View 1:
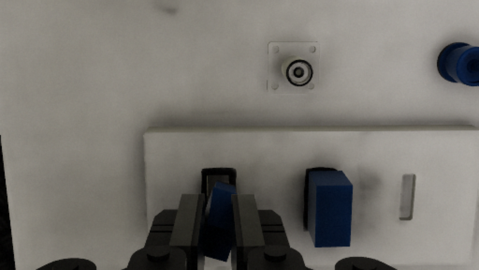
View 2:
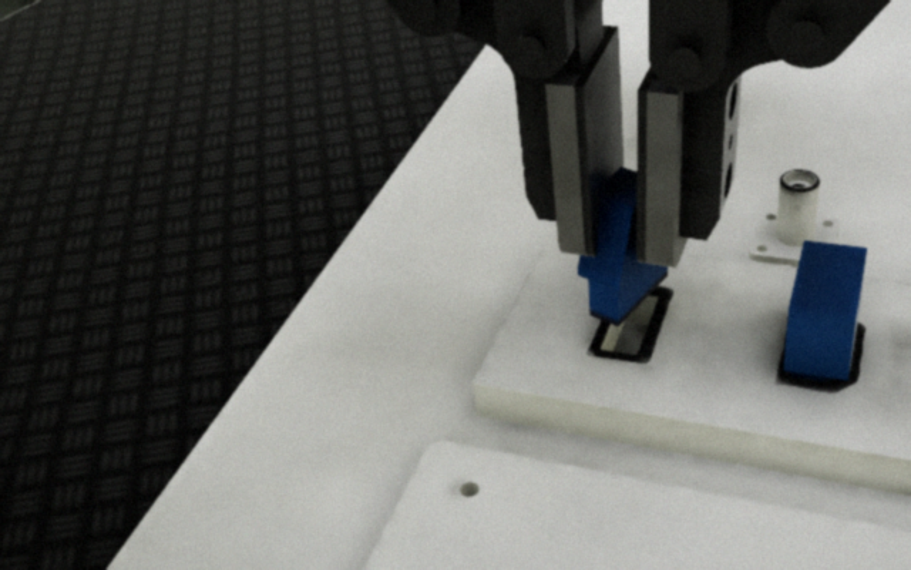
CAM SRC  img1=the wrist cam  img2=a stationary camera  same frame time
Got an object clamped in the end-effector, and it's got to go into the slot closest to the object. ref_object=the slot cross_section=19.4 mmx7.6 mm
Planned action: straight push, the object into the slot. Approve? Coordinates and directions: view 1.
No. Roll the object 18° counterclockwise, as seen from its tail end. Then push it straight in.

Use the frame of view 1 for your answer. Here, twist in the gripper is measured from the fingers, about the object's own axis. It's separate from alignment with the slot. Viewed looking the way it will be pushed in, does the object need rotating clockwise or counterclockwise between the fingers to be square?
counterclockwise

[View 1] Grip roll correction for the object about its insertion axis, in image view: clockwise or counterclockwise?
counterclockwise

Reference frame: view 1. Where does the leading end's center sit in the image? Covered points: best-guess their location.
(217, 207)

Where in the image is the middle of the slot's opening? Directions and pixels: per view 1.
(218, 201)

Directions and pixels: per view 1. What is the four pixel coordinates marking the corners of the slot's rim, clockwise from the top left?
(206, 175), (228, 174), (229, 227), (207, 228)

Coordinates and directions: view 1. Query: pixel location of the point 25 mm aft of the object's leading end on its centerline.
(217, 242)

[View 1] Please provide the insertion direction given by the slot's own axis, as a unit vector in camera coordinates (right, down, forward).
[-0.03, -0.24, 0.97]

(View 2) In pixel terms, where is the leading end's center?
(629, 294)

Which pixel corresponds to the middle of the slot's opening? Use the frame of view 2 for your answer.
(630, 321)

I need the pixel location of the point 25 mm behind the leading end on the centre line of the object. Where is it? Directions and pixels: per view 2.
(627, 189)

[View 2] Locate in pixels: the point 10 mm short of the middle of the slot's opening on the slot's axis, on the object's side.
(629, 281)

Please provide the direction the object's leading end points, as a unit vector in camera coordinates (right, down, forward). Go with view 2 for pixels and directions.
[0.11, 0.77, 0.63]

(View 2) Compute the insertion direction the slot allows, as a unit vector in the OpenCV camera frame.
[0.10, 0.79, 0.60]

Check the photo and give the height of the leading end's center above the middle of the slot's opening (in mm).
6.2 mm

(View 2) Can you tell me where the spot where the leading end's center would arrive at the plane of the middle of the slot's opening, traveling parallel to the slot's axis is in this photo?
(629, 319)

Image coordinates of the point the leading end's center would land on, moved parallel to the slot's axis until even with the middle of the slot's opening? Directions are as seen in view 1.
(217, 200)
